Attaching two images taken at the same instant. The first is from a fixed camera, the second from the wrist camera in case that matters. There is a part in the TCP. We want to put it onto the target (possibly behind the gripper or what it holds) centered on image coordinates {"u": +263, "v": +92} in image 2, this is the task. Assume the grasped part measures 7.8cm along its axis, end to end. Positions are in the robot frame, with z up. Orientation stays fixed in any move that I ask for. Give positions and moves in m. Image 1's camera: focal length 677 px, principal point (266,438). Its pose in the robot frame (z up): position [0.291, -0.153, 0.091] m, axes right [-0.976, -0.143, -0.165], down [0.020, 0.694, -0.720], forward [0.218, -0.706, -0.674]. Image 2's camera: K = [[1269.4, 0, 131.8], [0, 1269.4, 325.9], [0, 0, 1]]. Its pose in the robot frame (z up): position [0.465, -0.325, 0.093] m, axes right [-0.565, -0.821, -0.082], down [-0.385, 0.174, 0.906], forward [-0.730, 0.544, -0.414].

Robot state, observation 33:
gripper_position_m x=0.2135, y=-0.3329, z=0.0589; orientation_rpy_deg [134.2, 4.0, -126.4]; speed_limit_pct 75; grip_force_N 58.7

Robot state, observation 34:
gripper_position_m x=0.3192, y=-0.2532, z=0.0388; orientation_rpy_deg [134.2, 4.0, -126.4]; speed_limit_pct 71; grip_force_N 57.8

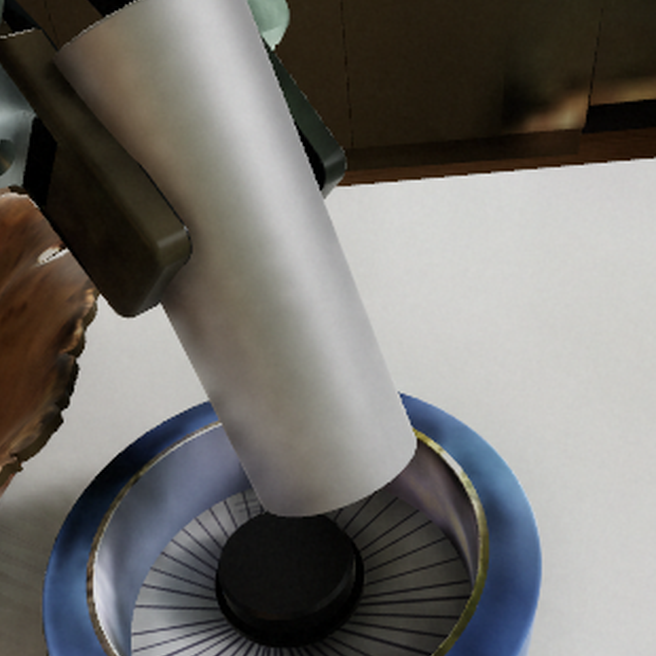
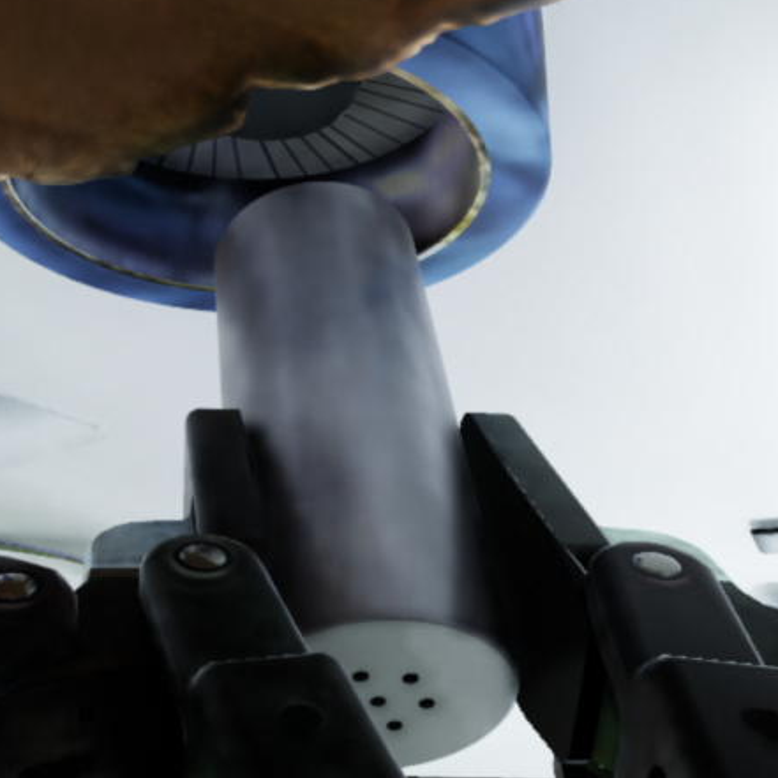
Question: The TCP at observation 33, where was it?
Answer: x=0.2135, y=-0.3329, z=0.0589
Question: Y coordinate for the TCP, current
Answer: -0.2532 m
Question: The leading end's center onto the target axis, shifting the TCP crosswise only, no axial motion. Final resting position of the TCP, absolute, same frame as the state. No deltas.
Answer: x=0.3326, y=-0.2505, z=0.0388
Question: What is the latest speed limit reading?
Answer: 71%
